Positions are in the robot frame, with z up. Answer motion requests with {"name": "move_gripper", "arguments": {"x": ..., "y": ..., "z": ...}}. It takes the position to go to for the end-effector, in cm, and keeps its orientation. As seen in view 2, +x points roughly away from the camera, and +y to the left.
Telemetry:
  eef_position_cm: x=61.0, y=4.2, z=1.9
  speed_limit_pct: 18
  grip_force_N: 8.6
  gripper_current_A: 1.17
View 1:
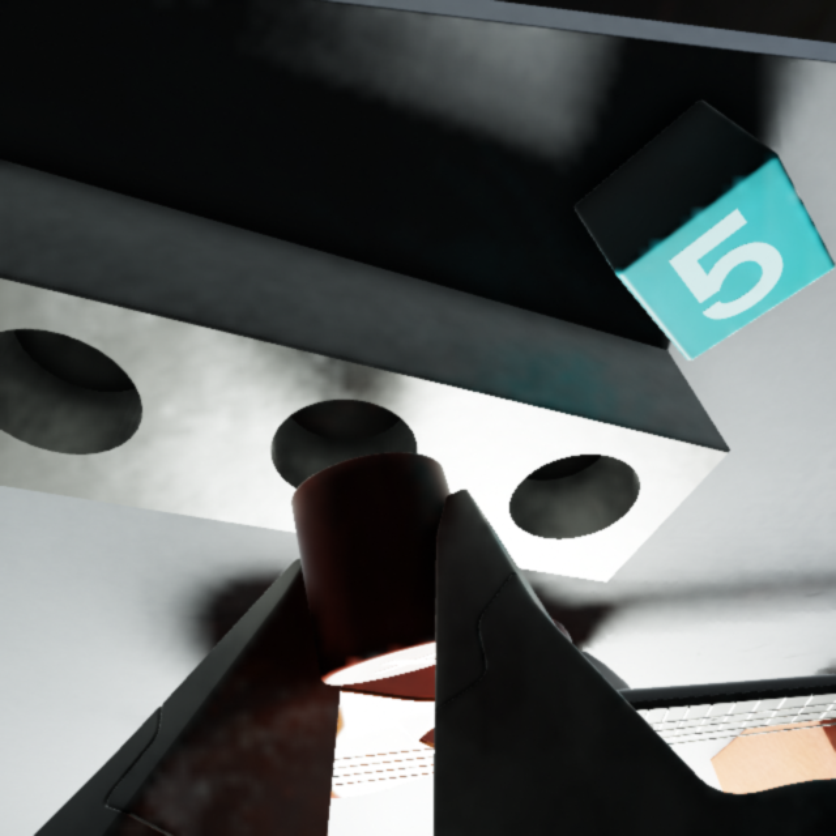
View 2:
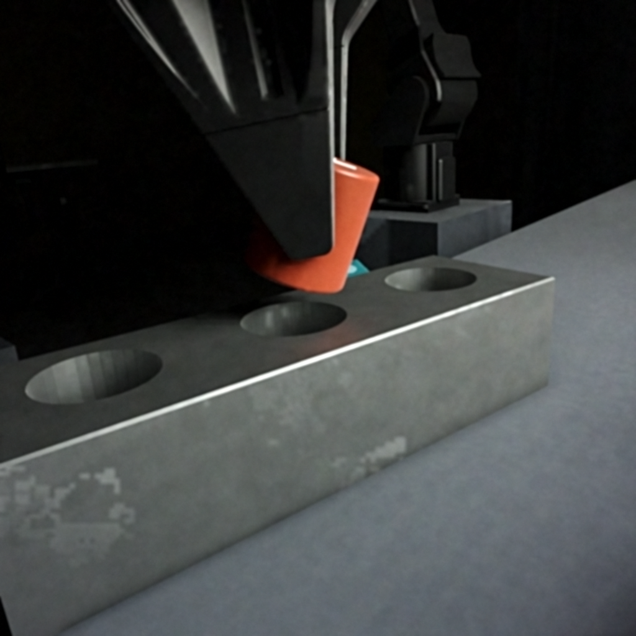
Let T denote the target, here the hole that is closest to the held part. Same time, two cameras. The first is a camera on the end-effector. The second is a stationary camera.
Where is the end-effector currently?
x=61.0, y=4.2, z=1.9
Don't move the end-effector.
{"name": "move_gripper", "arguments": {"x": 61.0, "y": 4.2, "z": 1.9}}
